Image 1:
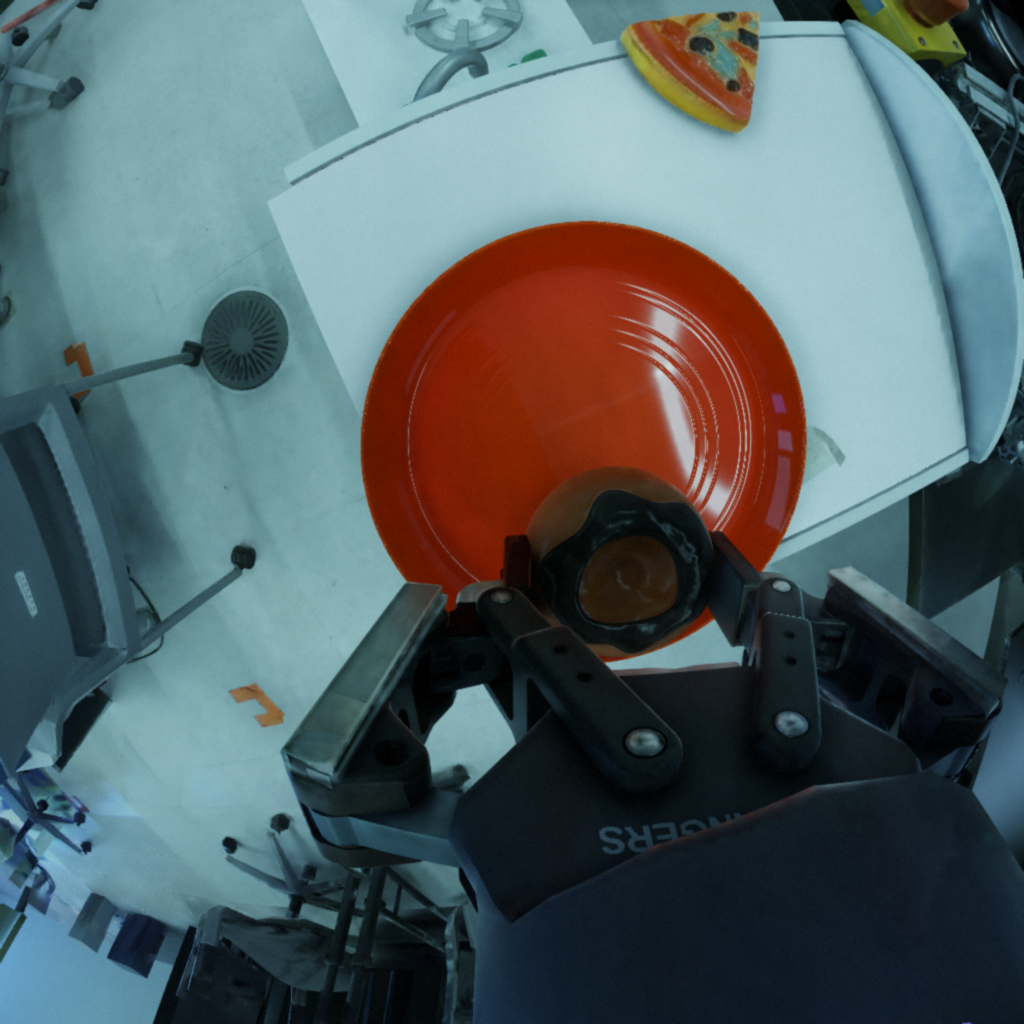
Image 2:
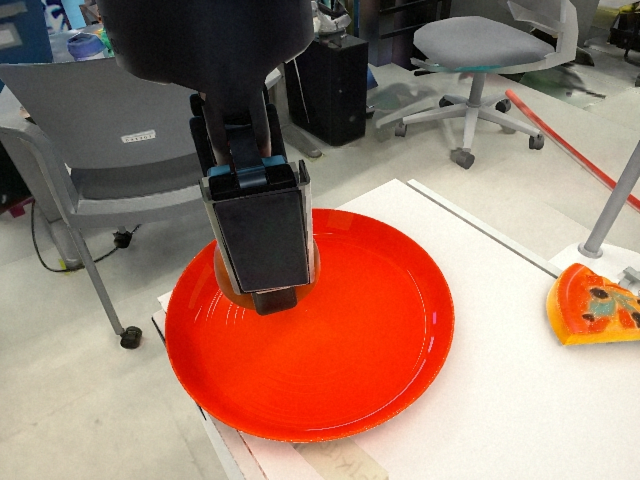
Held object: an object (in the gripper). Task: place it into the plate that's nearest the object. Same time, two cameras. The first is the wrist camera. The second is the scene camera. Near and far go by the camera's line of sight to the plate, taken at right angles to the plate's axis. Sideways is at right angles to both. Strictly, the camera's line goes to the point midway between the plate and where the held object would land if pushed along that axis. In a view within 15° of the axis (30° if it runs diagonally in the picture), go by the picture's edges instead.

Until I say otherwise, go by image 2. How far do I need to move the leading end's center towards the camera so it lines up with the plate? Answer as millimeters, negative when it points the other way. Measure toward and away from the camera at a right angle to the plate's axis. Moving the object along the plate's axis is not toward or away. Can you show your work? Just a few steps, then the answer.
Image 2: leading end at (268, 271), plate at (310, 298)
Image 1: leading end at (612, 554), plate at (600, 462)
Let g be the gap along the axis, d the offset away from image 2's camera, and s the offset to the right in image 2
s ≈ -23.8 mm
In image 2 it looks 17.7 mm out along the axis: 0.64 g + 0.77 d + 0.05 s = 17.7
In image 1 it looks 27.2 mm out along the axis: 0.29 g - 0.66 d - 0.69 s = 27.2
Solving: g = 32.2 mm, d = -2.2 mm
=> -2.2
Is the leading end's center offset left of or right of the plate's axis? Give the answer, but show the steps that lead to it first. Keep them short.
Leading end at (268, 271), plate at (310, 298)
Gap along the axis ≈ 32.0 mm
Pushed straight in, it lands at (274, 305)
Its miss has a component of 37.2 px left
Scale that way ≈ 1.57 px/mm
Offset = 37.2 / 1.57 = 23.7 mm
=> Left
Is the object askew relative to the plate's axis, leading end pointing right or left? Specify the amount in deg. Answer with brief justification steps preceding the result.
Leading end at (268, 271)
10 mm back along its center line: (267, 259)
If it were straight, that would be at (266, 259)
The difference has a component of 1.1 px right
At about 1.76 px/mm, that's 1.1 / 1.76 = 0.6 mm
Its tail end leans asin(0.6 / 10) = 3° that way, so its leading end points left
=> 3° left
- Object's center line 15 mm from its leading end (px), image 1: (622, 571)
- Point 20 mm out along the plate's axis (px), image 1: (611, 476)
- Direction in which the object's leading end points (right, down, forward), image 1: [-0.02, -0.27, 0.96]
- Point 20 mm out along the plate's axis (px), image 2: (309, 277)
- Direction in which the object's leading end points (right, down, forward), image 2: [-0.03, 0.74, 0.67]
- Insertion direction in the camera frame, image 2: [0.04, 0.74, 0.68]
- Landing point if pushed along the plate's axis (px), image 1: (596, 521)
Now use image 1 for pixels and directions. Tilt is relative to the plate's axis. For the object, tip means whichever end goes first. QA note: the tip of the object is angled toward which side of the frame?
Left
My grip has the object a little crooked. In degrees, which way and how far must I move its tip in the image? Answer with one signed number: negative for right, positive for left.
-2°
